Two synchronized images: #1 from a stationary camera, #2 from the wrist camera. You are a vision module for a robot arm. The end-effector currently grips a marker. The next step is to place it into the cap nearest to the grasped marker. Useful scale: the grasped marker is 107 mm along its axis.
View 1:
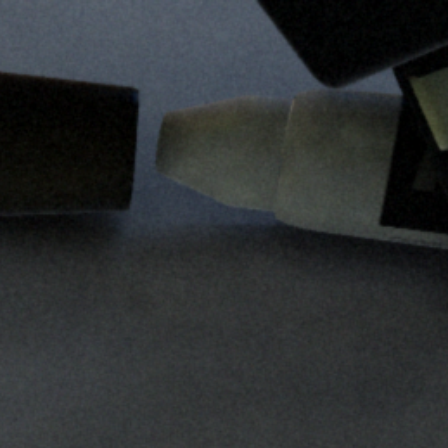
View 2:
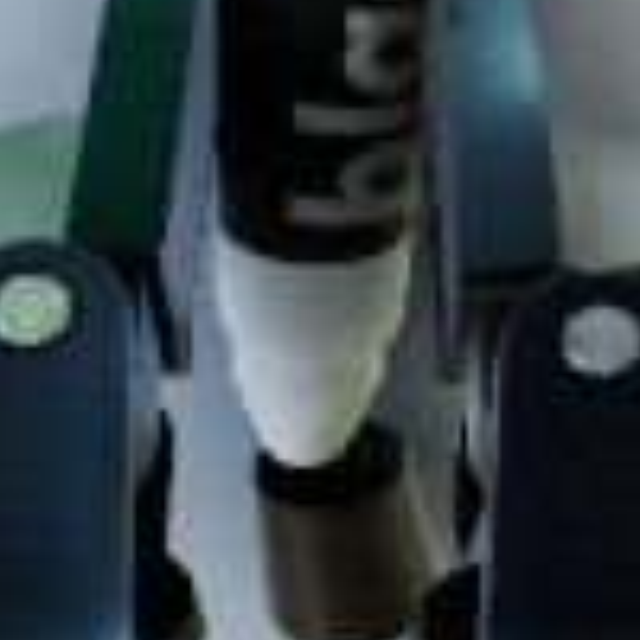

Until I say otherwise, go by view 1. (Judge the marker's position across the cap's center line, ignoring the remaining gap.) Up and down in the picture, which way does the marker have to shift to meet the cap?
Down
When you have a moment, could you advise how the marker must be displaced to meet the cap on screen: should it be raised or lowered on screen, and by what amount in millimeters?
Lowered, 1.1 mm
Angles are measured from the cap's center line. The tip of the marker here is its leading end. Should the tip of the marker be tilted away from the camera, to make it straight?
No
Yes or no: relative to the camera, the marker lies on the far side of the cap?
Yes
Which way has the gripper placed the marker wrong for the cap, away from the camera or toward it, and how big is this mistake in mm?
Away from the camera, 1.6 mm.
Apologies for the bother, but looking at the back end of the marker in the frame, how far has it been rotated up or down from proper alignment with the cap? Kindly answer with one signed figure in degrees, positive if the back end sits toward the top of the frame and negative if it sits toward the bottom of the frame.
-4.1°
